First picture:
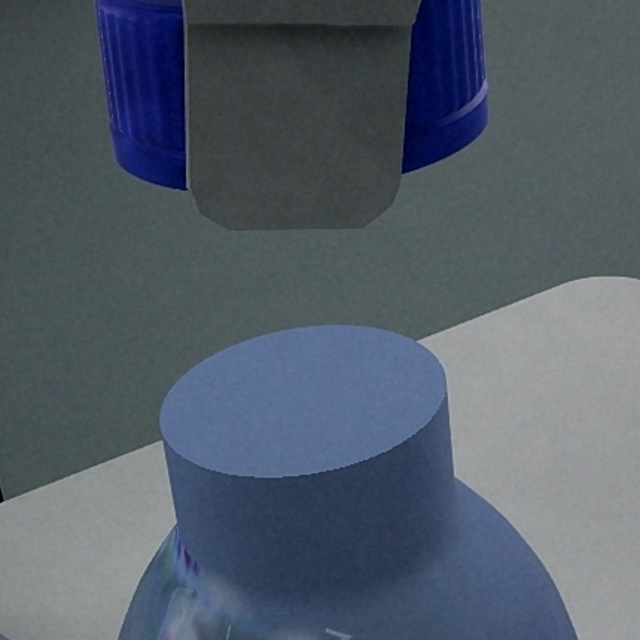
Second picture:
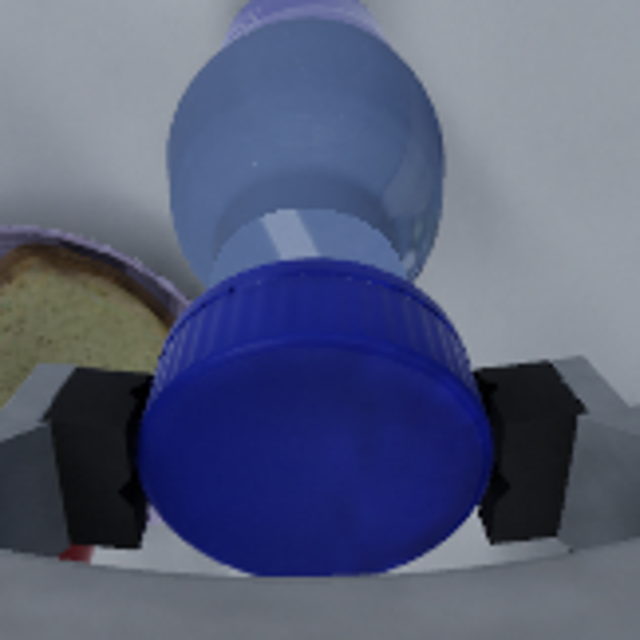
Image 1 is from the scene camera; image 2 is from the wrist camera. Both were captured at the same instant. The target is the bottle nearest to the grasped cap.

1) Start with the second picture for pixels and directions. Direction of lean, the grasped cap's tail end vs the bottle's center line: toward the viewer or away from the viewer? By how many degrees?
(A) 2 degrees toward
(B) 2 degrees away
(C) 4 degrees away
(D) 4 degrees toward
A
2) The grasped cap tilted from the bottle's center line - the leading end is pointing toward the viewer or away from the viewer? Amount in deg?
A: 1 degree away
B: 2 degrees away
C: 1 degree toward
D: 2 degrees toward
B
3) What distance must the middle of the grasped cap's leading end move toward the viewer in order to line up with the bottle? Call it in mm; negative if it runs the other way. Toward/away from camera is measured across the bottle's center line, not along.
-3.8
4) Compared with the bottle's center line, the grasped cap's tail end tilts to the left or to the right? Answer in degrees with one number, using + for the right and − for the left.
-1
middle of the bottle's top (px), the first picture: (303, 393)
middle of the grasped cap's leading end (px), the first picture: (300, 129)
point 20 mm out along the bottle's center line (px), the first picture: (280, 239)
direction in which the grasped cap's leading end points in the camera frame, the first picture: [0.09, 0.90, 0.43]
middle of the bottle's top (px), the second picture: (310, 296)
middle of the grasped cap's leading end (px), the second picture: (313, 392)
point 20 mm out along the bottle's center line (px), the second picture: (312, 362)
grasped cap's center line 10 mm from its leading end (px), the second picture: (313, 438)
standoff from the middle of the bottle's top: 32.3 mm
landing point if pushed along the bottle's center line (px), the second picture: (309, 277)
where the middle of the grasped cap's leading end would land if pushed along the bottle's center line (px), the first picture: (335, 388)
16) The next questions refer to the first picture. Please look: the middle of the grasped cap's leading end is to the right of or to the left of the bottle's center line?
right
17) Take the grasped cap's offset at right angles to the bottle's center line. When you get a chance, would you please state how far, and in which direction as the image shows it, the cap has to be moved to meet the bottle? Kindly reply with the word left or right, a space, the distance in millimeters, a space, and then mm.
left 3.8 mm
